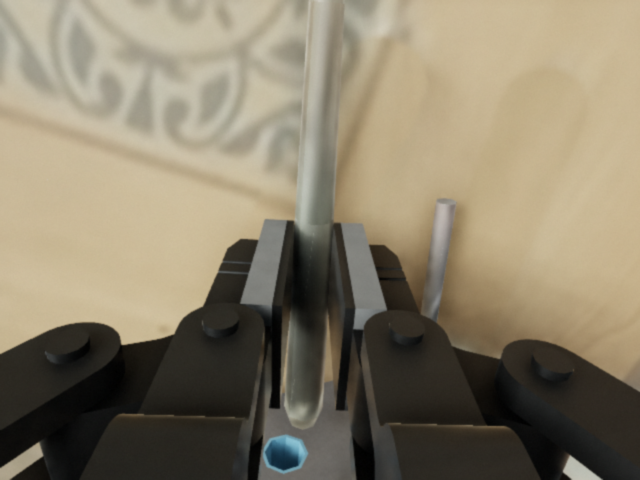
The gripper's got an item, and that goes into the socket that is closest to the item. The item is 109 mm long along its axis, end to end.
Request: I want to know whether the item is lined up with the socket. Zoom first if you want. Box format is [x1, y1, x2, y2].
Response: [200, 280, 400, 480]
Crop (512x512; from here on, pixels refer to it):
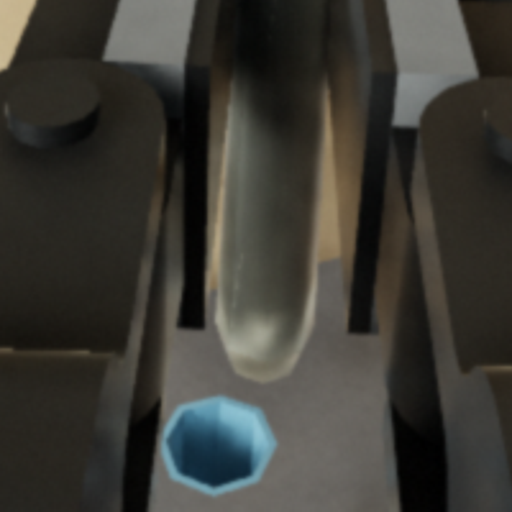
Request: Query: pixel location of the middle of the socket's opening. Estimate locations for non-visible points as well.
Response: (217, 442)
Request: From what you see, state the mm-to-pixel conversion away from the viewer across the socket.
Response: 7.9
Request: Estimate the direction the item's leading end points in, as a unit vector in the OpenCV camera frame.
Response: [-0.06, 0.91, 0.41]
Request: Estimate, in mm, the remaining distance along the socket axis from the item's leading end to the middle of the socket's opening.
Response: 8.6 mm
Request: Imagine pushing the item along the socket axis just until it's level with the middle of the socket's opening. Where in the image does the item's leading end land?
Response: (259, 410)
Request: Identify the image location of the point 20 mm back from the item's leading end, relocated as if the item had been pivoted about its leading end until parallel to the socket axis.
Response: (273, 208)
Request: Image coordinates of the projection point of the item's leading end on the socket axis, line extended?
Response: (220, 384)
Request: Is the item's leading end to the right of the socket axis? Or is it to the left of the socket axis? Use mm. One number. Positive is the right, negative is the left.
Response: 4.4
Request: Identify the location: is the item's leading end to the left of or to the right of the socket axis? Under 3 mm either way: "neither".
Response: right
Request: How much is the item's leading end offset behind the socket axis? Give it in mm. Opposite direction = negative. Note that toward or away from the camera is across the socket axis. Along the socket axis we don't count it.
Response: 4.4
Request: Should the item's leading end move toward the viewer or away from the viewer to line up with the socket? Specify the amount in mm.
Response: toward, 4.4 mm
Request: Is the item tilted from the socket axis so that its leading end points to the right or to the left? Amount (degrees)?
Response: 0°
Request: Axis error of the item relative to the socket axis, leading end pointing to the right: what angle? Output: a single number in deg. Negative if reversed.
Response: 0
